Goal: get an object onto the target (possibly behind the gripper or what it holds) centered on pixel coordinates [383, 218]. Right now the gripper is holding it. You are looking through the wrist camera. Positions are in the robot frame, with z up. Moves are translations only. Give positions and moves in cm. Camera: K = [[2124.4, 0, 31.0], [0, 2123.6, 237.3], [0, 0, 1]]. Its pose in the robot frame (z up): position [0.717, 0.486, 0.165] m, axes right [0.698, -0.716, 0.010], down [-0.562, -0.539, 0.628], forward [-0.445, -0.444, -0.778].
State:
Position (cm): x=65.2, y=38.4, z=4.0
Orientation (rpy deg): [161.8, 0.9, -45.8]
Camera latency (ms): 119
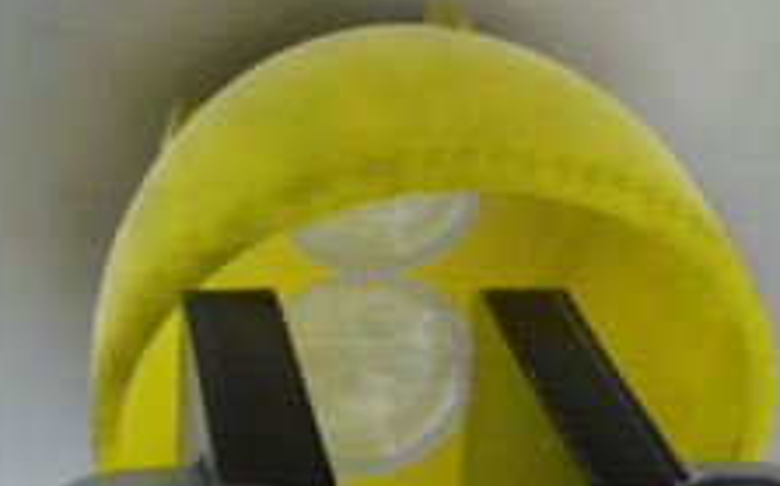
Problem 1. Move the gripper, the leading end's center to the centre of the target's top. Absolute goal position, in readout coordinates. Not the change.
x=65.2, y=37.5, z=1.5
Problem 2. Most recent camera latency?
119 ms
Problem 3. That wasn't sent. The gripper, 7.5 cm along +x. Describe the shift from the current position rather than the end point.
x=7.5, y=0.0, z=0.0
